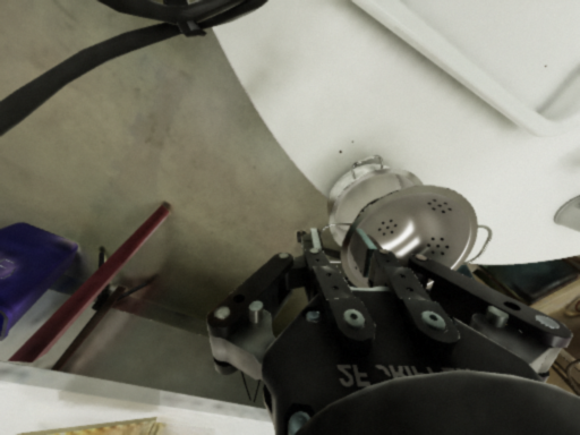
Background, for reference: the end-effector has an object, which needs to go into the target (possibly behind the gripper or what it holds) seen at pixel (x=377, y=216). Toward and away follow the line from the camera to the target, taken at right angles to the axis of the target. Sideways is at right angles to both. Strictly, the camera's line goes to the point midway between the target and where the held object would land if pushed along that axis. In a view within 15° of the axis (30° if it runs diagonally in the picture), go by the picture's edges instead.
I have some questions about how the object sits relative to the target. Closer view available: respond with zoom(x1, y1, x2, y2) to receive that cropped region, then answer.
zoom(300, 140, 490, 330)
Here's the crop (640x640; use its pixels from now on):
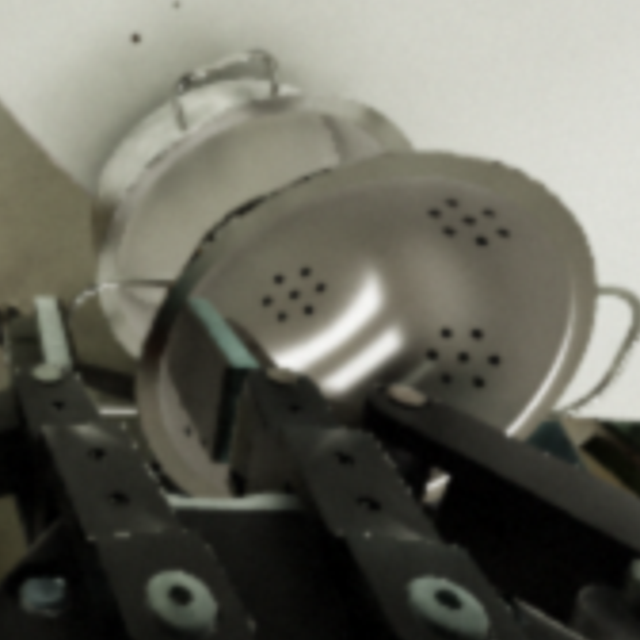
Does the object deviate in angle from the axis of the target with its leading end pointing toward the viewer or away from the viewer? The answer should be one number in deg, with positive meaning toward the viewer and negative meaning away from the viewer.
-6
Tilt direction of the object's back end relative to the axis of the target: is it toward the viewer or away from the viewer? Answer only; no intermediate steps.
Toward
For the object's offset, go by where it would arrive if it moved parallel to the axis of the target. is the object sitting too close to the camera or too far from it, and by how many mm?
too close to the camera, 4.1 mm
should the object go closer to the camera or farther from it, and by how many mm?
farther from the camera, 4.1 mm
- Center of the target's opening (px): (261, 257)
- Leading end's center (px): (282, 282)
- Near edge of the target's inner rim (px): (174, 160)
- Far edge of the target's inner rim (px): (333, 337)
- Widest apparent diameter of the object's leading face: 216 px
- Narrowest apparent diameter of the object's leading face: 168 px
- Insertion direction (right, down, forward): [-0.08, -0.51, 0.86]
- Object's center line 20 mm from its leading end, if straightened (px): (320, 324)
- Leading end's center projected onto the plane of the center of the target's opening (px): (253, 249)
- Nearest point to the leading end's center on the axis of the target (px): (291, 290)
